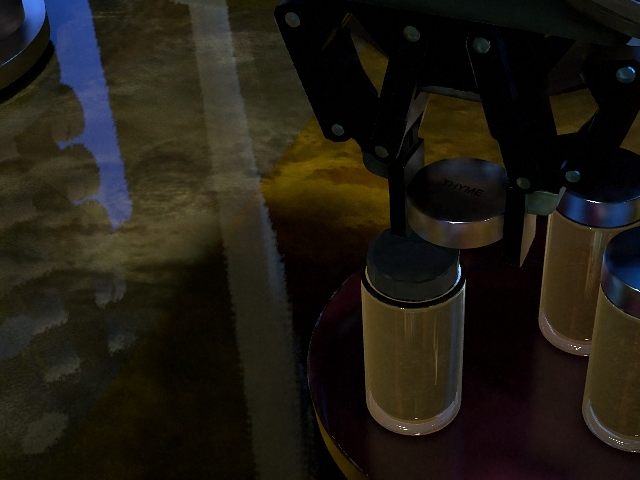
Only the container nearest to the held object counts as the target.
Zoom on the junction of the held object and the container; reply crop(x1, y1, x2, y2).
crop(310, 60, 620, 370)
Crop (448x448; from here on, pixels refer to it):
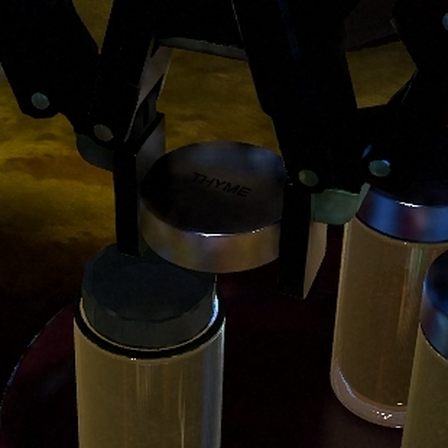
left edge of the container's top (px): (81, 277)
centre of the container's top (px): (148, 278)
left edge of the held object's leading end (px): (140, 222)
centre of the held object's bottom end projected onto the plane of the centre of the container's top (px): (218, 266)

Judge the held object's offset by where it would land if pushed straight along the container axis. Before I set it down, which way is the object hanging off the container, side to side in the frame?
Right

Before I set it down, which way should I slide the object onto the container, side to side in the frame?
Left
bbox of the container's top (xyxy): [82, 236, 215, 322]

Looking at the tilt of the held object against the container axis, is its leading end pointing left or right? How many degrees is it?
right, 1 degree
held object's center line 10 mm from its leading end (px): (219, 193)
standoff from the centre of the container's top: 1.57 cm
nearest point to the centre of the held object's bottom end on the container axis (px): (148, 234)
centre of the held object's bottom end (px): (219, 222)

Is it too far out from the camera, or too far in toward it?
Too far out from the camera, 5.7 mm.

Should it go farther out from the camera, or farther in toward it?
Farther in toward the camera, 5.7 mm.
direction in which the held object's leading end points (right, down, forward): [0.08, 0.77, 0.63]
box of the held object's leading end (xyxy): [140, 175, 299, 273]
